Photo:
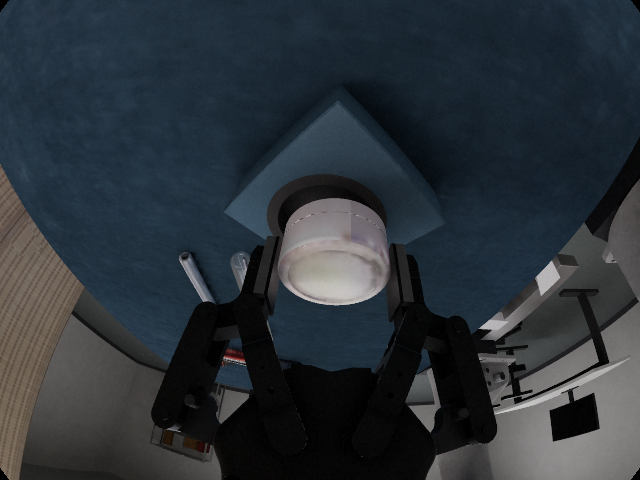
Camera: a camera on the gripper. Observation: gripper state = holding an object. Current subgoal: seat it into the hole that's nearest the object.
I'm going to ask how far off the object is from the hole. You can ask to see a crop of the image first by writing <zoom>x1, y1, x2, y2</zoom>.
<zoom>240, 100, 450, 310</zoom>
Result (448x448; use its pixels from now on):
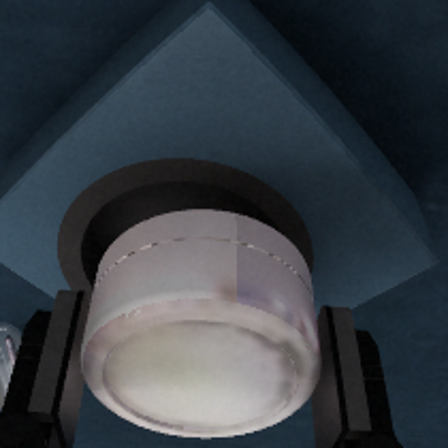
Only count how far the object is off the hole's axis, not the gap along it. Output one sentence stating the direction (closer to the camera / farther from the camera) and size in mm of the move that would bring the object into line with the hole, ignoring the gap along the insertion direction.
Move it 6 mm farther from the camera.
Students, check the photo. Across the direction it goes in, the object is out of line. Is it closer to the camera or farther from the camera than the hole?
Closer
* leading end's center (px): (203, 289)
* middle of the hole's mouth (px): (183, 266)
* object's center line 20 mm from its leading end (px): (201, 346)
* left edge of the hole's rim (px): (80, 258)
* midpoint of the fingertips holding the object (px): (202, 326)
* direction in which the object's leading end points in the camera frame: [0.07, -0.74, 0.67]
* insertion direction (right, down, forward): [0.09, -0.74, 0.67]
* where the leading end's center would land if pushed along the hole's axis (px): (206, 253)
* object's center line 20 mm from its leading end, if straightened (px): (200, 346)
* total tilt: 1°
